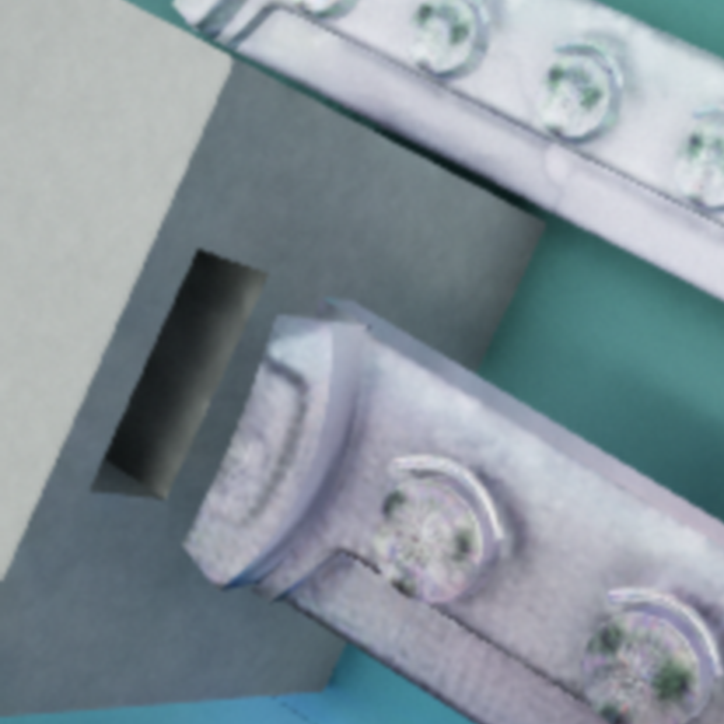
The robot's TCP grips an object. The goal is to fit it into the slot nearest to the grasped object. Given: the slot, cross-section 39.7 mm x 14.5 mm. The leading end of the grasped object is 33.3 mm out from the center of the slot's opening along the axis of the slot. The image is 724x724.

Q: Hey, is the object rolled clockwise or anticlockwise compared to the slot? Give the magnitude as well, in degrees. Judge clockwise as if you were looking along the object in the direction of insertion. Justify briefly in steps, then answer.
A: Across its leading end, its midline runs from [211, 556] to [319, 297]
Matched to the slot, that would run from [199, 557] to [330, 299]
So it's rolled about 7° anticlockwise
Answer: 7 degrees anticlockwise
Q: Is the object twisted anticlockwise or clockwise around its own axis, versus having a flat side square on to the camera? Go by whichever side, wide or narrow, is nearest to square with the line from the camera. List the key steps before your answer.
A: Across its leading end, its midline runs from [211, 556] to [319, 297]
Square to the camera, that would run from [175, 553] to [350, 310]
So it's rolled about 22° anticlockwise
Answer: Anticlockwise
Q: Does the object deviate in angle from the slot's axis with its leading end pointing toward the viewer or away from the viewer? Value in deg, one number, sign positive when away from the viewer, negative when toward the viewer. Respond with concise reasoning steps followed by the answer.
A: If it were straight, the object would be seen about 51° from end-on
It's seen about 59° from end-on
Its rear end leans 59 - 51 = 8° away from the viewer, so its leading end points toward the viewer
Answer: -8
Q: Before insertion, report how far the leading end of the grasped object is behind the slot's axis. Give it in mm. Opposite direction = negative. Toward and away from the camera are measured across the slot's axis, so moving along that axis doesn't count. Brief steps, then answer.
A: Leading end at [264, 430], slot at [181, 379]
Gap along the axis ≈ 33.3 mm
Pushed straight in, it lands at [90, 322]
Its miss has a component of 106.6 px toward the viewer
Scale that way ≈ 5.48 px/mm
Offset = 106.6 / 5.48 = 19.5 mm
Answer: -19.5
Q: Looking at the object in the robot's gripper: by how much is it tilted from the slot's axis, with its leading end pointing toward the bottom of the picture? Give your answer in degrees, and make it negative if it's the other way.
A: 0
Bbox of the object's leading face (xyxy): [186, 299, 350, 554]
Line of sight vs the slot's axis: 48 degrees
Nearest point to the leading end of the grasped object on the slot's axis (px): [342, 479]
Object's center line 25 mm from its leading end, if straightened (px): [406, 517]
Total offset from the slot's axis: 19.4 mm
